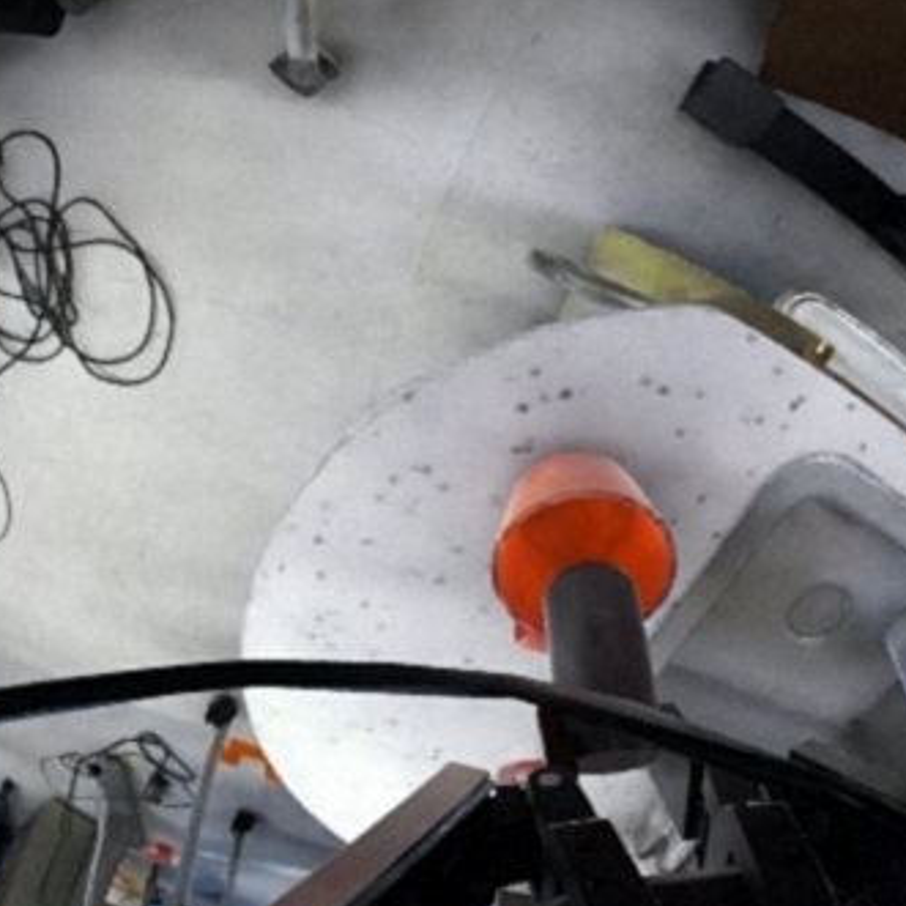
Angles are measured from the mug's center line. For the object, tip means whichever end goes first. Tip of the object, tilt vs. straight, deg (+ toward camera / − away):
21°
